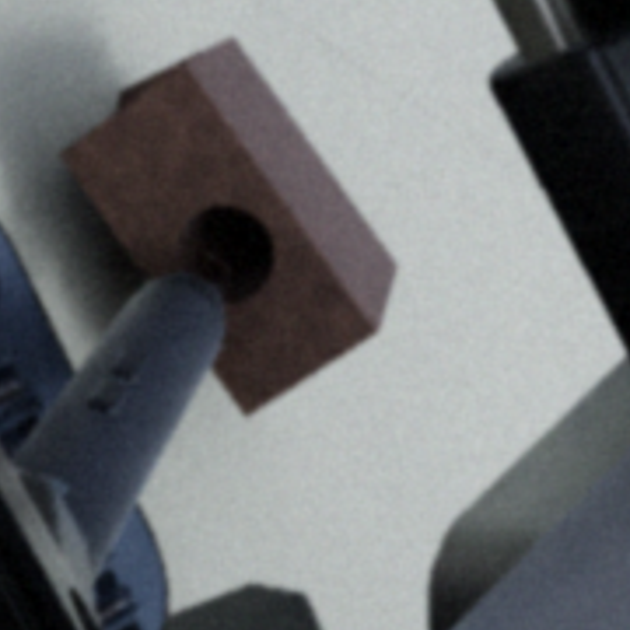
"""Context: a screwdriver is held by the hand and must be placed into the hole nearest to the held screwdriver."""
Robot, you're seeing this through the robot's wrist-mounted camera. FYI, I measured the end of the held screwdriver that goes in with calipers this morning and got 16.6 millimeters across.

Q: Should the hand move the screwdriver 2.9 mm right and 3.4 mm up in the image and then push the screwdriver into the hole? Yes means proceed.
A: No. Swing the screwdriver's tail end 6° up in the image, pivoting on its leading end. Then make that move, and slide it straight in.
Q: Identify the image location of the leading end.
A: [206, 275]
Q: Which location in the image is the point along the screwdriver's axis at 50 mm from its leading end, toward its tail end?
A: [129, 395]
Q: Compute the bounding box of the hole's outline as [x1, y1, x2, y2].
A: [175, 206, 273, 303]
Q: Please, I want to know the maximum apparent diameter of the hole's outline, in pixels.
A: 100 px
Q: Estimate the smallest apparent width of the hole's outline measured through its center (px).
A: 96 px
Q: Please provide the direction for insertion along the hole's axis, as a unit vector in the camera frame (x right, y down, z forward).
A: [0.22, -0.11, 0.97]
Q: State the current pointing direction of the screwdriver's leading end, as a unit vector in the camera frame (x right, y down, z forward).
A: [0.25, -0.21, 0.95]
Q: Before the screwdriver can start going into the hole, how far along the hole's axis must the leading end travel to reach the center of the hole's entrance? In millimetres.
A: 1.9 mm
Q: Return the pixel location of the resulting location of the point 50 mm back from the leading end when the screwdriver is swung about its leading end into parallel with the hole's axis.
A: [138, 361]
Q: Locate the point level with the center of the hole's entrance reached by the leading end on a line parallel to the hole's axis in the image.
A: [208, 272]
